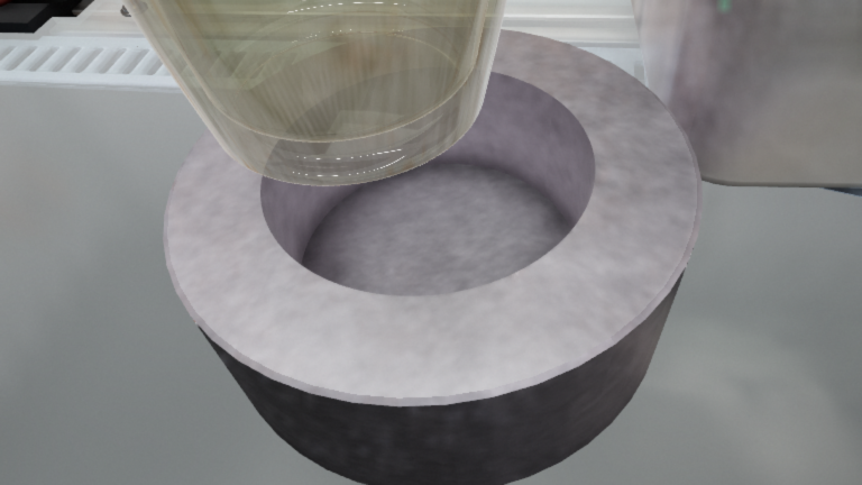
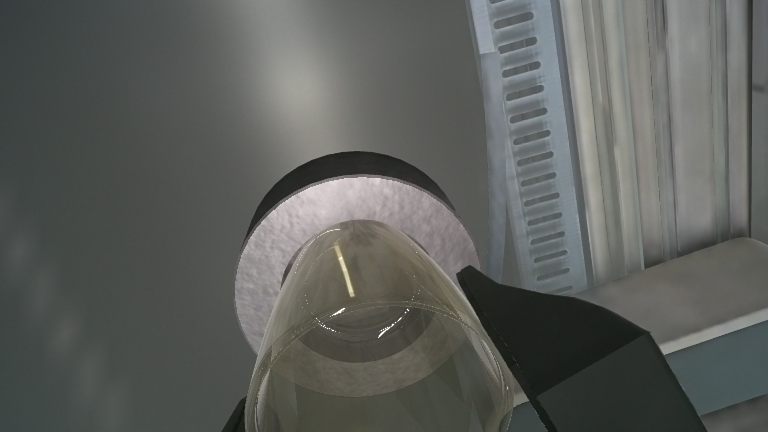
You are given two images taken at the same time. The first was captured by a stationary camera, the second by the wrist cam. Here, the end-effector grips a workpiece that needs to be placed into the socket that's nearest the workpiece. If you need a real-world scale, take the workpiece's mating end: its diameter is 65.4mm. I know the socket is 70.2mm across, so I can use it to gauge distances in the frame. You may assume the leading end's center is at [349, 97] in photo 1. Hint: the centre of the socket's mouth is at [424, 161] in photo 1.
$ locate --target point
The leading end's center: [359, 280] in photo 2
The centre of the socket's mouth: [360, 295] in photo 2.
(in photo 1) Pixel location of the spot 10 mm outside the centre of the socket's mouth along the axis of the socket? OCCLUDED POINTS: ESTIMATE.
[420, 123]
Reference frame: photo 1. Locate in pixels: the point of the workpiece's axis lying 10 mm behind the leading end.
[341, 52]
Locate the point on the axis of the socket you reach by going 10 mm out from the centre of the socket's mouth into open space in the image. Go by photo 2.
[362, 307]
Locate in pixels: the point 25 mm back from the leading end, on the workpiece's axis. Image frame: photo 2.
[364, 312]
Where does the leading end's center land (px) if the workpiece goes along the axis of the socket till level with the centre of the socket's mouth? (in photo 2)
[357, 265]
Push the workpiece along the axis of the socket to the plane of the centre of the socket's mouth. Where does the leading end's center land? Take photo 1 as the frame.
[361, 149]
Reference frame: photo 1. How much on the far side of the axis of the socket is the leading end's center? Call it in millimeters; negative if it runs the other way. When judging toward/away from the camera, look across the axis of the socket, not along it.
7.2
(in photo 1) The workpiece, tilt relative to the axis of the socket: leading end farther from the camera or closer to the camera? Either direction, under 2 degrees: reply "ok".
ok
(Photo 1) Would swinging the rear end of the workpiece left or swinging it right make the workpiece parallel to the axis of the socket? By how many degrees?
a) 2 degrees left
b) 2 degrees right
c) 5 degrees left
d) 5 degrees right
a
